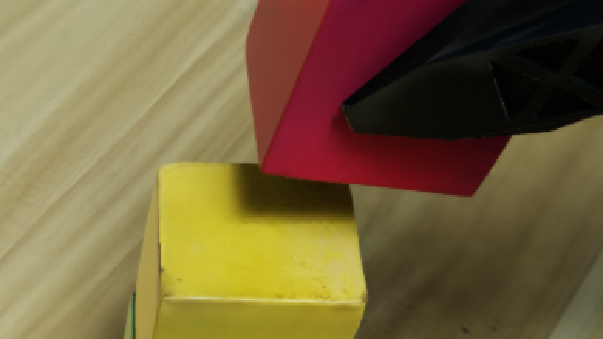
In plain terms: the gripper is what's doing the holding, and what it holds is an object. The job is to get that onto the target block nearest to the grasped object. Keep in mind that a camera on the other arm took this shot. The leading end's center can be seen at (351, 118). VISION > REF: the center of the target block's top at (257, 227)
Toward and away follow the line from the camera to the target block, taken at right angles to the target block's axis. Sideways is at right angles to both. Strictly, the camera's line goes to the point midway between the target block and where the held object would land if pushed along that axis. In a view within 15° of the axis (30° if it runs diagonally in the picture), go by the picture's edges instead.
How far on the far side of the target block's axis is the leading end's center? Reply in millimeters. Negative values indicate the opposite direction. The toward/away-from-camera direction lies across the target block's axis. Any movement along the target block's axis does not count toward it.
+21

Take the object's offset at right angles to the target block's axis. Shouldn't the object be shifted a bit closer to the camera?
Yes

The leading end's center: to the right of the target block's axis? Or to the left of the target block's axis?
right

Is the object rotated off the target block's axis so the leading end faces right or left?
left

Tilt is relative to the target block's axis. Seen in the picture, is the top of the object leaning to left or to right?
right
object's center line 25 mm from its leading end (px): (407, 1)
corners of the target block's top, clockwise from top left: (154, 158), (346, 162), (374, 305), (160, 297)

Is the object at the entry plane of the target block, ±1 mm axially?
no
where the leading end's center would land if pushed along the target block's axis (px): (333, 170)
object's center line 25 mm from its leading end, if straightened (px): (392, 0)
